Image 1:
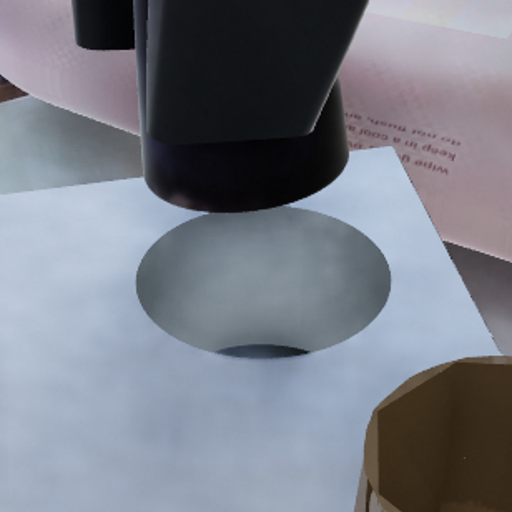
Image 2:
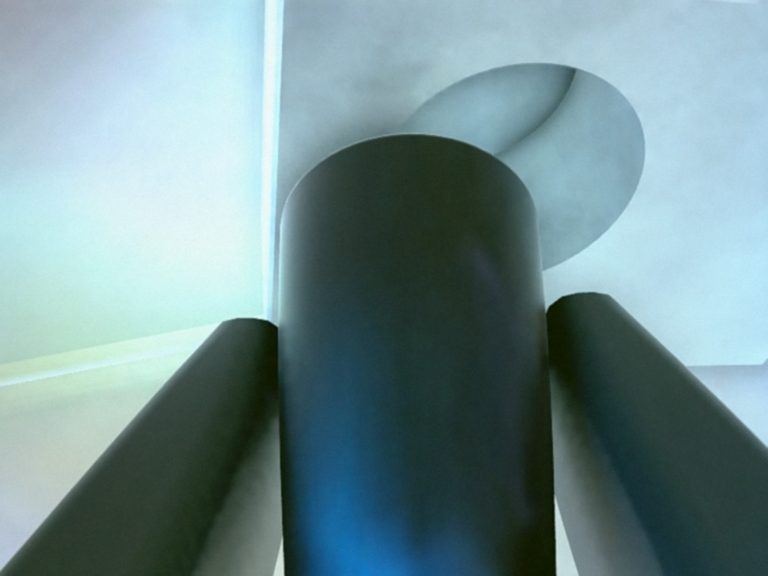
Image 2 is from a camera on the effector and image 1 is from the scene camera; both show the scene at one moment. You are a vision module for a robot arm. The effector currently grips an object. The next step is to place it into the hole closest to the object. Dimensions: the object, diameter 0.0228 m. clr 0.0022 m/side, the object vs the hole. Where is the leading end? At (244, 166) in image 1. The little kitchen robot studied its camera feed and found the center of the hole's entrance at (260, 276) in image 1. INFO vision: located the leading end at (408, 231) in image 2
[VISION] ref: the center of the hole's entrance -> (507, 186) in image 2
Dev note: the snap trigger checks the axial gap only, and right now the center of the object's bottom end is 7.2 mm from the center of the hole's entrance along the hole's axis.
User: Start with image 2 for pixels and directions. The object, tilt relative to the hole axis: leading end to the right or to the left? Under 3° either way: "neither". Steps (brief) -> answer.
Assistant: Leading end at (408, 231)
30 mm back along its center line: (419, 556)
If it were straight, that would be at (475, 545)
The difference has a component of 58.1 px to the left
At about 15.33 px/mm, that's 58.1 / 15.33 = 3.8 mm
Its tail end leans asin(3.8 / 30) = 7° that way, so its leading end points to the right
Answer: right
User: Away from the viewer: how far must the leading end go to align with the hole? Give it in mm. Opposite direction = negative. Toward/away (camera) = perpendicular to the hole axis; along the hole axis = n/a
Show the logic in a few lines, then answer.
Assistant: Image 2: leading end at (408, 231), hole at (507, 186)
Image 1: leading end at (244, 166), hole at (260, 276)
Let g be the gap along the axis, d the offset away from image 2's camera, and s the offset to the right in image 2
s ≈ -10.1 mm
In image 2 it looks 0.7 mm out along the axis: 0.67 g + 0.74 d + 0.07 s = 0.7
In image 1 it looks 12.5 mm out along the axis: 0.79 g - 0.34 d - 0.51 s = 12.5
Solving: g = 7.3 mm, d = -4.7 mm
Answer: 4.7
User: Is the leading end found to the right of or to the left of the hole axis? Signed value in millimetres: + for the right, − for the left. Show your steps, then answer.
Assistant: Leading end at (408, 231), hole at (507, 186)
Gap along the axis ≈ 7.2 mm
Pushed straight in, it lands at (397, 181)
Its miss has a component of 104.4 px to the left
Scale that way ≈ 10.33 px/mm
Offset = 104.4 / 10.33 = 10.1 mm
Answer: -10.1
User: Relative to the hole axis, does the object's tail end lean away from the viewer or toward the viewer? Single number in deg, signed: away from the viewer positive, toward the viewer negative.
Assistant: 0
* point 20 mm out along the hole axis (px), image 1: (258, 118)
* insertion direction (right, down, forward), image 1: [0.15, 0.79, 0.60]
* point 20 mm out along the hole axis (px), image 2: (563, 341)
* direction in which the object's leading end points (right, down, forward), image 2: [0.00, -0.75, 0.66]
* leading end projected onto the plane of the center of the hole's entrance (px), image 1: (245, 218)
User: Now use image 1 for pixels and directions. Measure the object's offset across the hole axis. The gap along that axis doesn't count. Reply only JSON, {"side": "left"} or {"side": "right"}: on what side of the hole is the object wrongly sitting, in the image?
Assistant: {"side": "left"}
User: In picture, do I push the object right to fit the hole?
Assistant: Yes
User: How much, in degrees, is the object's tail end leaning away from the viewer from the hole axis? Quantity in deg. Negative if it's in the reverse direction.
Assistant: 6
